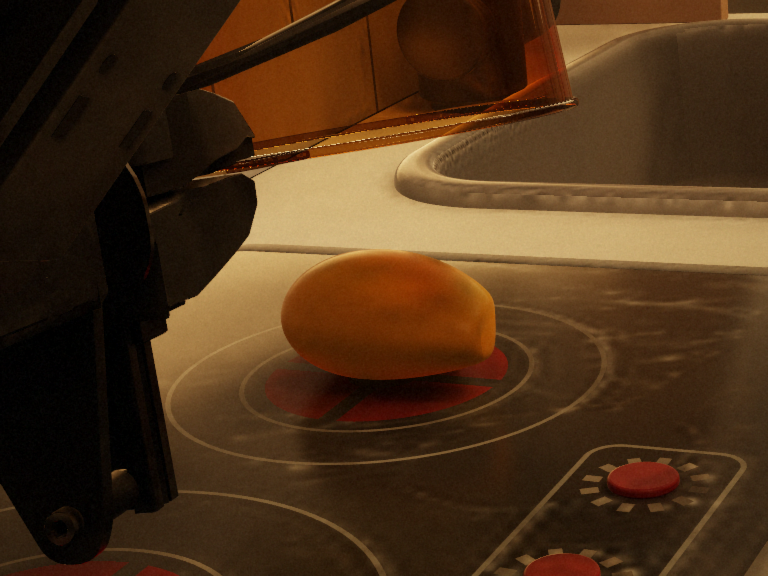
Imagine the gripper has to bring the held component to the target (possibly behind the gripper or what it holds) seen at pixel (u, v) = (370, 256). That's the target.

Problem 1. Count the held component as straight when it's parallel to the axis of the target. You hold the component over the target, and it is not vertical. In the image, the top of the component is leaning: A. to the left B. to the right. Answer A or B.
A
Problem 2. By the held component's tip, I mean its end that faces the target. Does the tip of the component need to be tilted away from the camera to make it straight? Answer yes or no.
yes
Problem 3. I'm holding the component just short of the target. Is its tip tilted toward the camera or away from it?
Toward the camera.
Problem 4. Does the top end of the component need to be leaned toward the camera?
Yes
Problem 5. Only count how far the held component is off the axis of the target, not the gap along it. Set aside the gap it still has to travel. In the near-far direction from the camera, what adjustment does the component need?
Move it farther from the camera.
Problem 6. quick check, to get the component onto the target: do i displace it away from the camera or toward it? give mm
away from the camera, 3.6 mm
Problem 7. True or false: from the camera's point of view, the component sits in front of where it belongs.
True
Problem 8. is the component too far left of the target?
no
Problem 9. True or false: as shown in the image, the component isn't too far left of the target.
True
